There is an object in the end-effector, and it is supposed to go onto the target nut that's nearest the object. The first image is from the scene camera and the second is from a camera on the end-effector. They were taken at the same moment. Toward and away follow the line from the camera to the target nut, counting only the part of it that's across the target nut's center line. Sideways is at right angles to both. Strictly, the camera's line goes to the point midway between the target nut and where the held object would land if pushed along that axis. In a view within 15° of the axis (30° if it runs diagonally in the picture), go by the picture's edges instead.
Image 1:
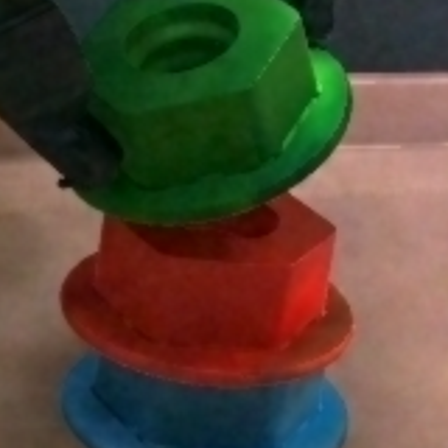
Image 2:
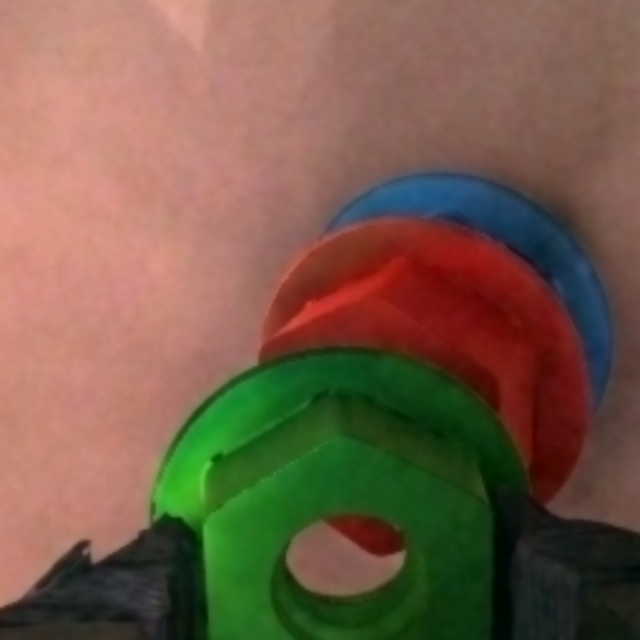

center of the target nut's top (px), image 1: (223, 213)
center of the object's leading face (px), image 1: (207, 128)
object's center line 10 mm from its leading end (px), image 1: (187, 59)
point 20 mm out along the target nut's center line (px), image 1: (247, 50)
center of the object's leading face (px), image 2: (340, 523)
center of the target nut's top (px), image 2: (373, 432)
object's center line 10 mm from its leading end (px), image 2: (347, 571)
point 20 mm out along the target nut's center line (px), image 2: (284, 525)
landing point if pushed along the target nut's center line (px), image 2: (375, 485)
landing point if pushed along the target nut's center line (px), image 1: (198, 194)

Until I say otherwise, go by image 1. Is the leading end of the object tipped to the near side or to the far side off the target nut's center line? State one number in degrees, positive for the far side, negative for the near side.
18

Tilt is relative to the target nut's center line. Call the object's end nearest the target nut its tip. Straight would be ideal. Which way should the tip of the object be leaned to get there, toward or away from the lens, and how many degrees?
Toward the lens, 18°

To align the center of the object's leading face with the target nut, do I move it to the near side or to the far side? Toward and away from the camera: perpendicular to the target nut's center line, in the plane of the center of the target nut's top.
near side

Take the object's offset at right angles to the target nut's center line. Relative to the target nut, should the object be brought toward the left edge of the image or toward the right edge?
It should be brought toward the right edge.

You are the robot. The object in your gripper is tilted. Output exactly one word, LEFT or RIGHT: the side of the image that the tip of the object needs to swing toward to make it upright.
LEFT

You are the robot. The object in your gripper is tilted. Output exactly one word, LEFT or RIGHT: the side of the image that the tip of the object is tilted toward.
RIGHT
